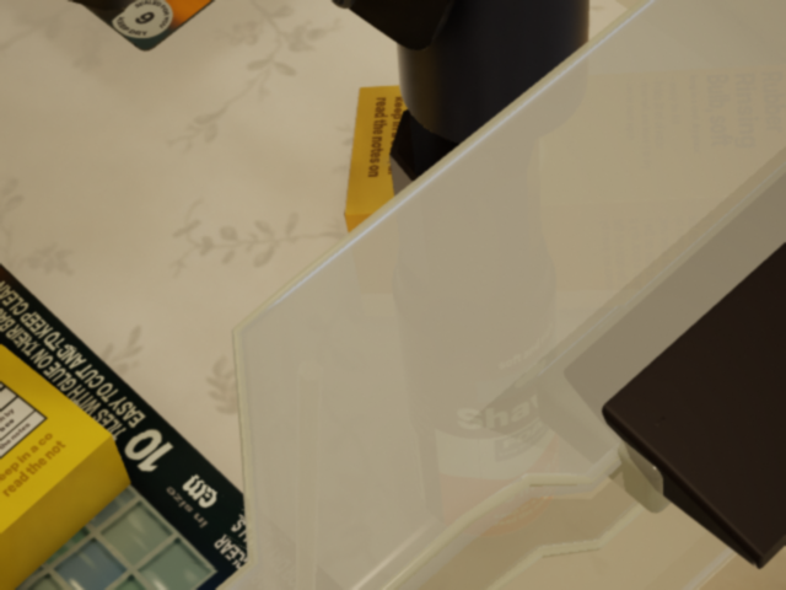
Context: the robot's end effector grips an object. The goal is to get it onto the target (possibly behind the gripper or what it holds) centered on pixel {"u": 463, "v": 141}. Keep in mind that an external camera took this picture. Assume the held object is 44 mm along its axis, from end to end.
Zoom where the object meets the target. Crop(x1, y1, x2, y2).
crop(310, 0, 650, 340)
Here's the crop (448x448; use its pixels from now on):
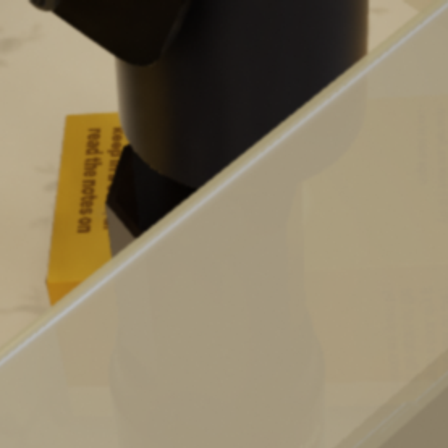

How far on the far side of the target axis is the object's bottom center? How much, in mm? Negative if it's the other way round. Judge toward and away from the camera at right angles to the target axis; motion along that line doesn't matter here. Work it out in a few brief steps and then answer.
Bottom at (242, 102), target at (202, 185)
Gap along the axis ≈ 19.5 mm
Pushed straight on, it lands at (246, 196)
Its miss has a component of 12.8 px to the near side
Scale that way ≈ 5.13 px/mm
Offset = 12.8 / 5.13 = 2.5 mm
Answer: -2.5

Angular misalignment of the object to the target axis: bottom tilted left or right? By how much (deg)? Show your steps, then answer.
Bottom at (242, 102)
10 mm back along its center line: (240, 51)
If it were straight, that would be at (239, 51)
The difference has a component of 1.2 px right
At about 7.36 px/mm, that's 1.2 / 7.36 = 0.2 mm
Its top leans asin(0.2 / 10) = 1° that way, so its bottom points left
Answer: 1° left

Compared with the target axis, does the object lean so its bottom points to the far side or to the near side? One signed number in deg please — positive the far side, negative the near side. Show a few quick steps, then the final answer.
If it were straight, the object would be seen about 44° from end-on
It's seen about 44° from end-on
Its top leans 44 - 44 = 0°
Answer: 0

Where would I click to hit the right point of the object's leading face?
(366, 96)

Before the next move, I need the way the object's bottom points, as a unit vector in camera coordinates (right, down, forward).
[0.06, 0.62, 0.79]

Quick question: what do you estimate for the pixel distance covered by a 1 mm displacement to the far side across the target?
5.1

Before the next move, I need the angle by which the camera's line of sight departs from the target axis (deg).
42
